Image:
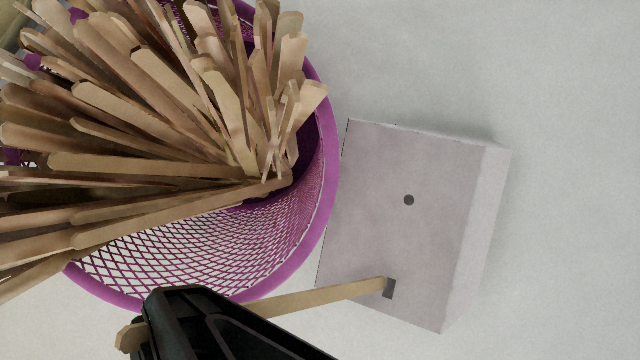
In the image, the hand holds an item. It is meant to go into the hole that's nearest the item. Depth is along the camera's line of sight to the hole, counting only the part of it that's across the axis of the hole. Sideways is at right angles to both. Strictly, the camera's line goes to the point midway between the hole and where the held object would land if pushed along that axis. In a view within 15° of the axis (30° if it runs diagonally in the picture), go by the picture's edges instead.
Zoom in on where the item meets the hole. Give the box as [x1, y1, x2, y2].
[320, 230, 420, 330]
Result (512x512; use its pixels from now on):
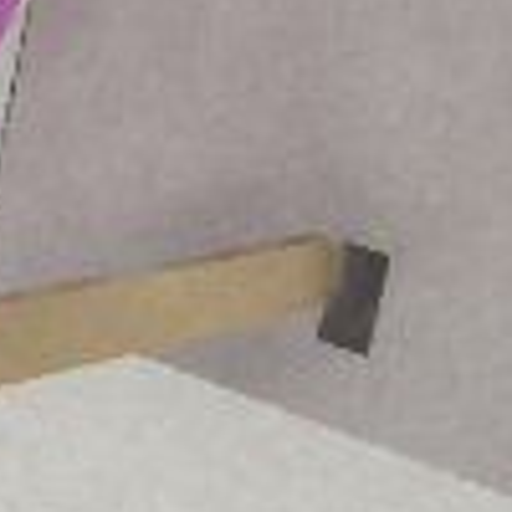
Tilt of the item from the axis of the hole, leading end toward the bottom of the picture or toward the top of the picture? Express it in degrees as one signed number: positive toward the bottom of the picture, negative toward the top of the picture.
+6
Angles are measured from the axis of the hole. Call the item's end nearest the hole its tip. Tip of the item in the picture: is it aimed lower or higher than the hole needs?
lower
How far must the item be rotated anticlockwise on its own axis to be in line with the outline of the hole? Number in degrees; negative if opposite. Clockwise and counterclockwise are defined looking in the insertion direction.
-2
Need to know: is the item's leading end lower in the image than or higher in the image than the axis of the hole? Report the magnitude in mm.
2.5 mm higher
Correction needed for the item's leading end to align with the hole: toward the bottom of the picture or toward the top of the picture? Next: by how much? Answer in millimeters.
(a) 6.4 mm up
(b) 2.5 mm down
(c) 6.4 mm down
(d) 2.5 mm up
b
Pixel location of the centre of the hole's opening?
(353, 297)
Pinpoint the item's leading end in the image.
(325, 268)
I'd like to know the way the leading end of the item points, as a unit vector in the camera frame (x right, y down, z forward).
[0.51, 0.06, 0.86]
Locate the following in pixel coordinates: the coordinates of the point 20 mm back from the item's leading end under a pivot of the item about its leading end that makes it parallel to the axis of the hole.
(198, 332)
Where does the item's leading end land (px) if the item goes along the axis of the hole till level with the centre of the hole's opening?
(338, 261)
